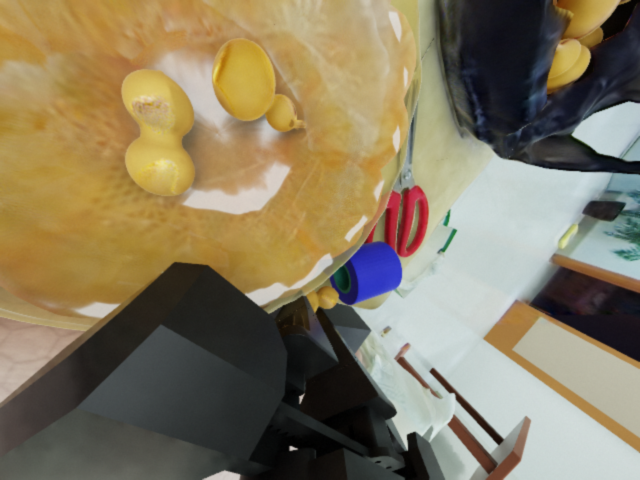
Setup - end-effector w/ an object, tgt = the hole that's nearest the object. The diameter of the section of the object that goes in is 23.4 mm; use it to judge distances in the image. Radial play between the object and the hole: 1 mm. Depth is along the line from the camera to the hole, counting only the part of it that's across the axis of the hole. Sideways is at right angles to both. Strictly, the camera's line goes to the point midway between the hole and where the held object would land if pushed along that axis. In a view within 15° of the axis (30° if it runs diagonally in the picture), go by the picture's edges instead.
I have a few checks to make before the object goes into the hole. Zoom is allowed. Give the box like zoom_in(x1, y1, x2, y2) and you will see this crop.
zoom_in(280, 210, 400, 330)
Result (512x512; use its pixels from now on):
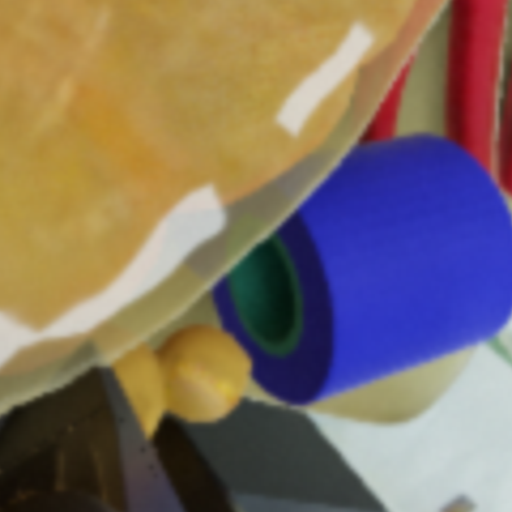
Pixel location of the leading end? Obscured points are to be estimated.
(250,362)
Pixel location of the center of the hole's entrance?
(261,285)
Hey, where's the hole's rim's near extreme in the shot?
(289,274)
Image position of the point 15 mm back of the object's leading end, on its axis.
(178,376)
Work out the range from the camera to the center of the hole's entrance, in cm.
17.9 cm
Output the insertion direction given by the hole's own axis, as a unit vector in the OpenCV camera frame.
[0.90, -0.15, 0.42]
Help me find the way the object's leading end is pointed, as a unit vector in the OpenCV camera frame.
[0.98, -0.14, 0.15]
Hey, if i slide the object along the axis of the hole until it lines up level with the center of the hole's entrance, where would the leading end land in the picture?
(291,349)
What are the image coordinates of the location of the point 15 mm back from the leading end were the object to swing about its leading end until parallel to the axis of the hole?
(184,383)
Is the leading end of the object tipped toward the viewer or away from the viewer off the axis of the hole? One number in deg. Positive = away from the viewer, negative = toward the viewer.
-15
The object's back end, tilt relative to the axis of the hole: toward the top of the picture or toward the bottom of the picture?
up
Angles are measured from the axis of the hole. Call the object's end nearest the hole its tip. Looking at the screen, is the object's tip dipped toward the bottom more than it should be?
Yes
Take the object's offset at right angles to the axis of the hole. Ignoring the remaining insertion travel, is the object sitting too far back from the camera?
No.
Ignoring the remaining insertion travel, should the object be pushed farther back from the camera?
Yes.
